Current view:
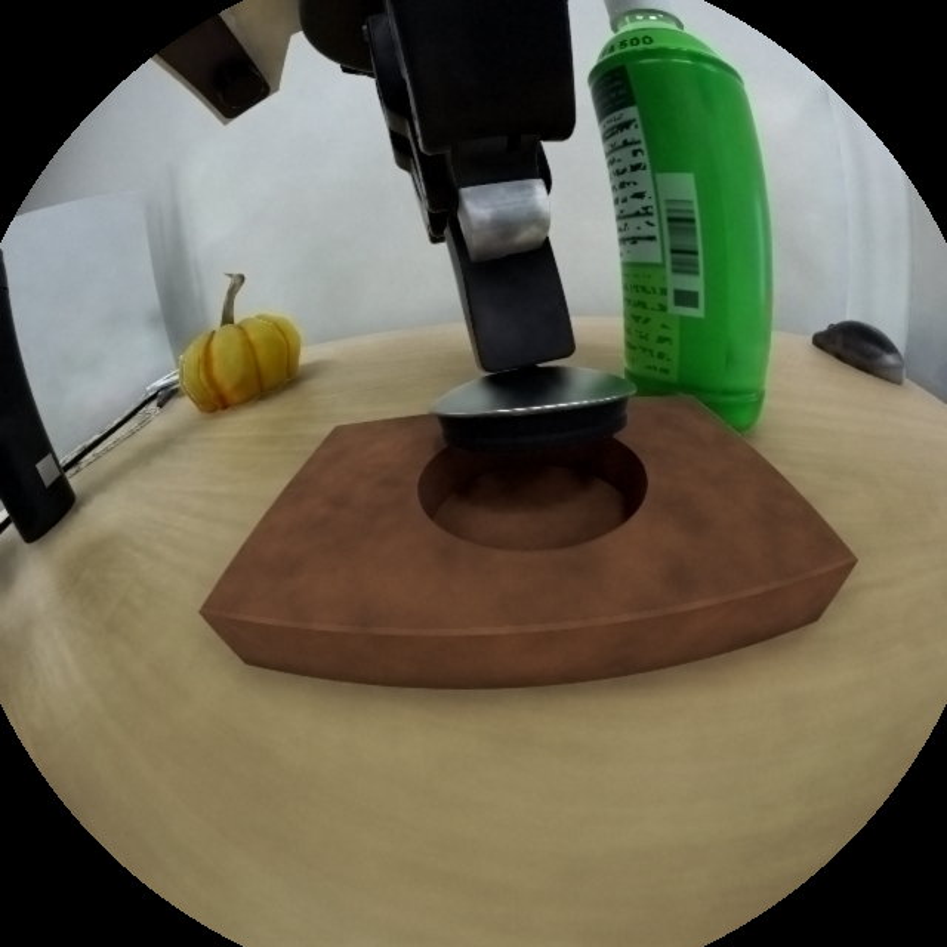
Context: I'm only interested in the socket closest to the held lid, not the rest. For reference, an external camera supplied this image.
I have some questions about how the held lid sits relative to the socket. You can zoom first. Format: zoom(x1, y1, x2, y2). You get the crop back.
zoom(310, 320, 710, 720)
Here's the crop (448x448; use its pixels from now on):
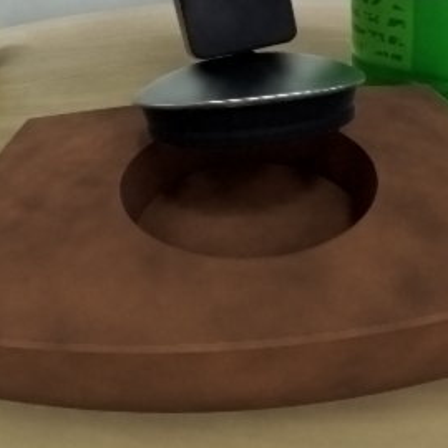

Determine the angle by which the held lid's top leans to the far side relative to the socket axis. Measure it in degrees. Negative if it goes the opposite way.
13

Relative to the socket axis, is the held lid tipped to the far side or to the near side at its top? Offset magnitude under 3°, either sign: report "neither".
far side

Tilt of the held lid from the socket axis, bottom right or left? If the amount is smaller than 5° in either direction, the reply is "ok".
ok

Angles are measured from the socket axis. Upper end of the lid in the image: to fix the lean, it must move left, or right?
right

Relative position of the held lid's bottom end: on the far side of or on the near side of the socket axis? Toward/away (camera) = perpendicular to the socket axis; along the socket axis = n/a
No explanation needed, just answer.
far side
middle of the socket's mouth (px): [247, 167]
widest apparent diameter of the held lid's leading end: 209 px
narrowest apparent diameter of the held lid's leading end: 44 px
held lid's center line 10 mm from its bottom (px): [246, 74]
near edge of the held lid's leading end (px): [252, 146]
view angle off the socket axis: 58°
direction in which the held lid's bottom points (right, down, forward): [0.14, 0.94, 0.31]
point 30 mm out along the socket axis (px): [237, 19]
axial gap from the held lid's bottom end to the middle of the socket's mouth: 5.4 mm
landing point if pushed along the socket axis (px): [252, 140]
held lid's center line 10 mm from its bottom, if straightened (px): [249, 76]
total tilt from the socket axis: 13°
